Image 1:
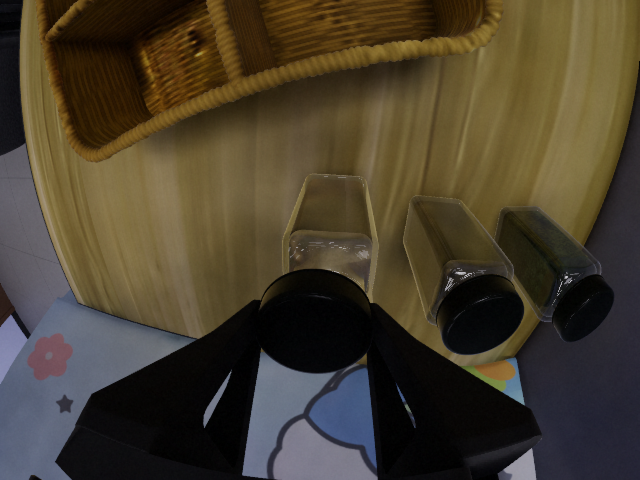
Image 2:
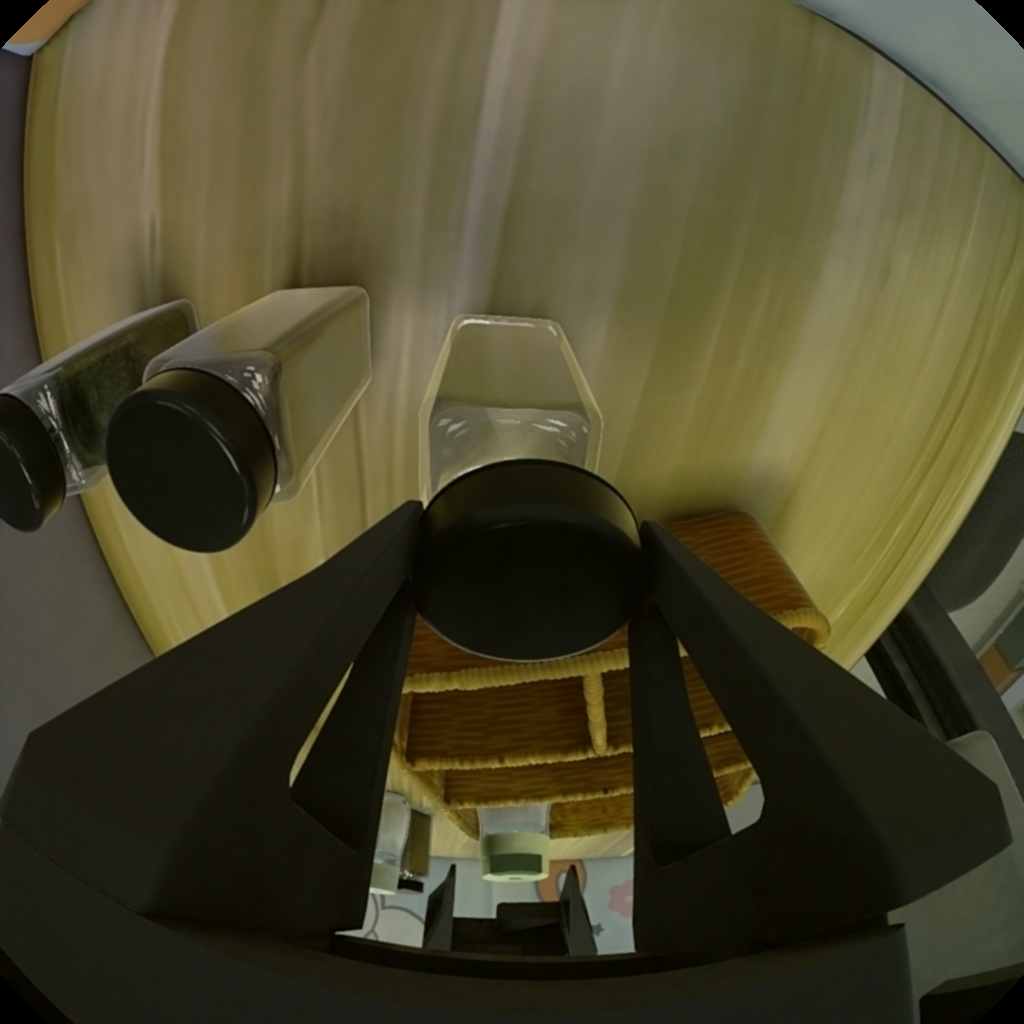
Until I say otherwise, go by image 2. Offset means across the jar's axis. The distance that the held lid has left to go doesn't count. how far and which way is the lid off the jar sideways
3.9 mm right

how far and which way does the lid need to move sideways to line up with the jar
3.9 mm left

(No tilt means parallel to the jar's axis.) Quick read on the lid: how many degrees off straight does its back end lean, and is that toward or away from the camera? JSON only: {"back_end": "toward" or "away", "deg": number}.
{"back_end": "away", "deg": 5}
